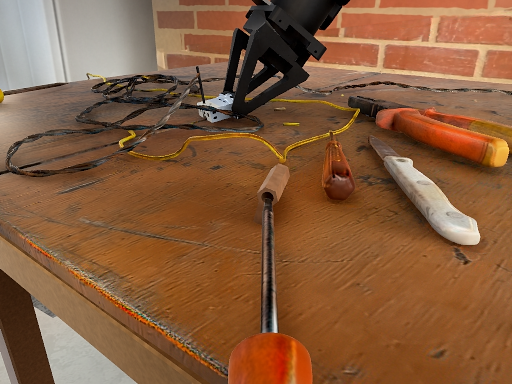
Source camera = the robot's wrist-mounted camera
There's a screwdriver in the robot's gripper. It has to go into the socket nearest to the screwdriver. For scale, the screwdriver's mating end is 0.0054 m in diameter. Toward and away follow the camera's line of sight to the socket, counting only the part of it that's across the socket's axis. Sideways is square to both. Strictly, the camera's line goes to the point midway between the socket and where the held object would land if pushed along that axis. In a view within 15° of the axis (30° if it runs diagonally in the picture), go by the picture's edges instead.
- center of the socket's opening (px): (267, 197)
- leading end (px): (267, 198)
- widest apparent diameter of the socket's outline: 13 px
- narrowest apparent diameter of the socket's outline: 11 px
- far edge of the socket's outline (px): (264, 202)
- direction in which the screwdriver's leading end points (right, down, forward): [0.02, -0.38, 0.92]
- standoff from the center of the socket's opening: 0.9 mm
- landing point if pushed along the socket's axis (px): (267, 198)
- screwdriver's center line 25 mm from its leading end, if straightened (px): (255, 221)

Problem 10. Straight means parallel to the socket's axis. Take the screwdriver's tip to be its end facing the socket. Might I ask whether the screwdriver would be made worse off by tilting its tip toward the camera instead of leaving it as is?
No

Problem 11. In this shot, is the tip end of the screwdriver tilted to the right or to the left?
It's tilted to the left.
